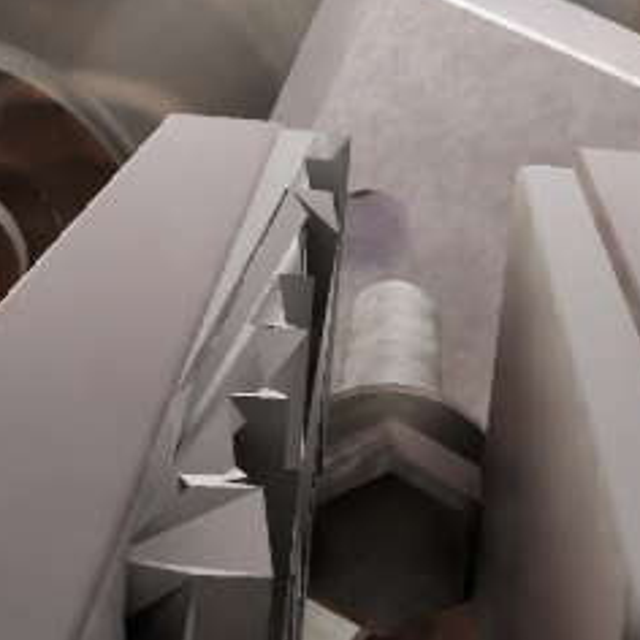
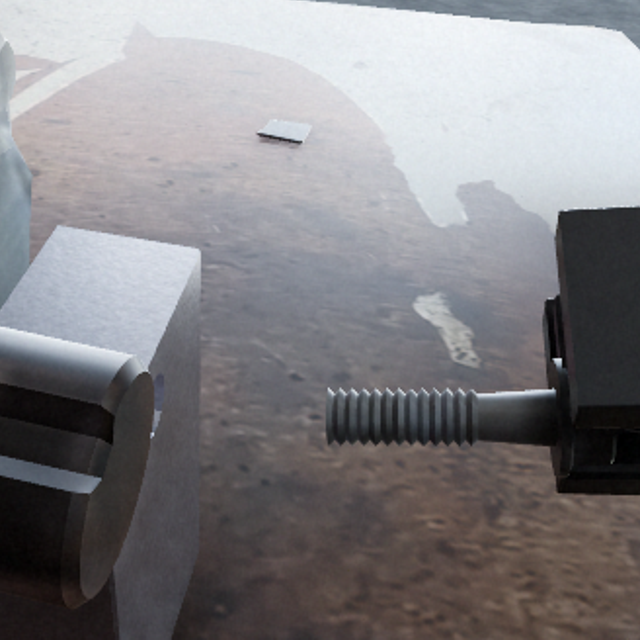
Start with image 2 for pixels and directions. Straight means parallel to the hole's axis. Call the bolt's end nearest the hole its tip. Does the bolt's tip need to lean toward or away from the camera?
It needs to lean toward the camera.
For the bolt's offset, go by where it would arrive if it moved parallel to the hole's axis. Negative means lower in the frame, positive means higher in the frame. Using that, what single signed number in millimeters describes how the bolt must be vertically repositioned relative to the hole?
-2.9 mm
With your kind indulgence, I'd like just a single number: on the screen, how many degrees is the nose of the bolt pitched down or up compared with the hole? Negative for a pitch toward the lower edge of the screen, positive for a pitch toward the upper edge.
-10°
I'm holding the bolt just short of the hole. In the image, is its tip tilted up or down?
Down
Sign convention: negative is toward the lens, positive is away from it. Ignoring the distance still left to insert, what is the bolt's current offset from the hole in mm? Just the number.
0.9
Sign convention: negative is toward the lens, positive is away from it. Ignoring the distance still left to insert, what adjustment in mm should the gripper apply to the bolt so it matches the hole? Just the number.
-0.9
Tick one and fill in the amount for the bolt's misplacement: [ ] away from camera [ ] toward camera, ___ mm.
Away from camera, 0.9 mm
